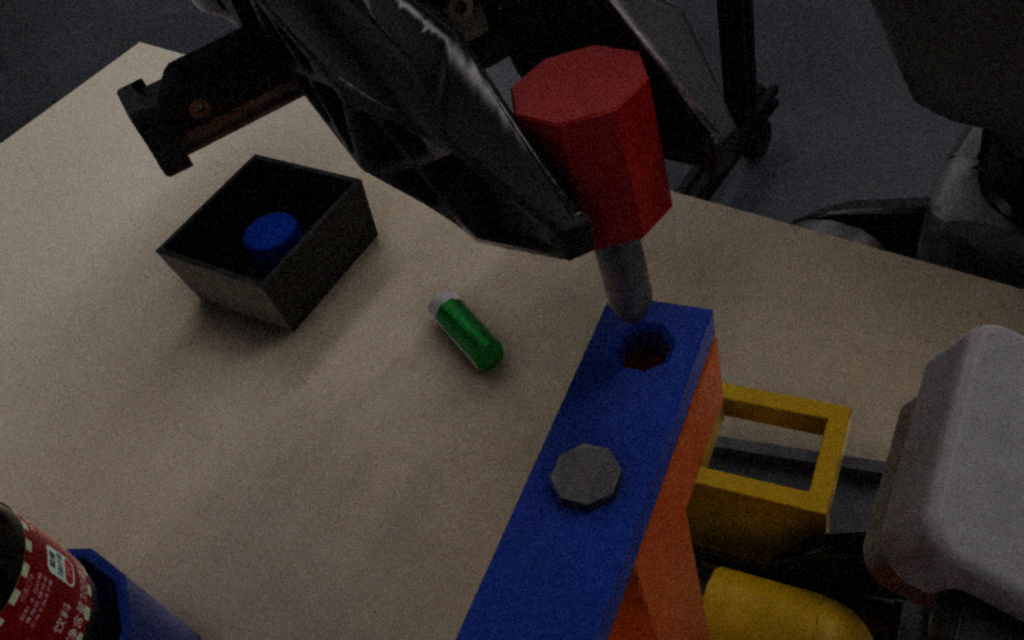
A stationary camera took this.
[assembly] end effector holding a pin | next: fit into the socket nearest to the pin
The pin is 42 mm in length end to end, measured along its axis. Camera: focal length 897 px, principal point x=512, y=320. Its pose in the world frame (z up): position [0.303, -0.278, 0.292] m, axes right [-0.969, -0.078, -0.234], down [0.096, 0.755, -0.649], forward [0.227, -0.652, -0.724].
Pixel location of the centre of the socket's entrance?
x=642, y=345

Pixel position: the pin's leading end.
x=634, y=315

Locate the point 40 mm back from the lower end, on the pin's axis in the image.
x=580, y=95

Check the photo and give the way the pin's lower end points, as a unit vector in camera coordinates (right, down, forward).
[0.26, 0.69, 0.67]

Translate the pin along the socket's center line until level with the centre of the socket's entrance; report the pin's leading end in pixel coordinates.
x=640, y=345

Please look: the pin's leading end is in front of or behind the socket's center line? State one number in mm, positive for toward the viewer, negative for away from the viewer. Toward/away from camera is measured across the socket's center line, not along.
0.0

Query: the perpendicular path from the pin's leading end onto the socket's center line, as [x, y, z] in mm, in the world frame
[-0.2, 0.0, 0.0]

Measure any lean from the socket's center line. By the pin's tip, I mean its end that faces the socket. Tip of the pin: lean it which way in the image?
Left

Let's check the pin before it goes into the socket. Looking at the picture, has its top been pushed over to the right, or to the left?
Left

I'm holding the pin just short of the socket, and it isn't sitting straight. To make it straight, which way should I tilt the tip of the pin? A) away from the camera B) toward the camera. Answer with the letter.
A

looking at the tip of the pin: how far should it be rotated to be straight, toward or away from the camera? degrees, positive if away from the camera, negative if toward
+4°

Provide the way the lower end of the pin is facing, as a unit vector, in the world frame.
[-0.04, 0.06, -1.00]

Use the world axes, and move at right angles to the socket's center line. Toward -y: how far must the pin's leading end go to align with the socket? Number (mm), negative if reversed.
0.0
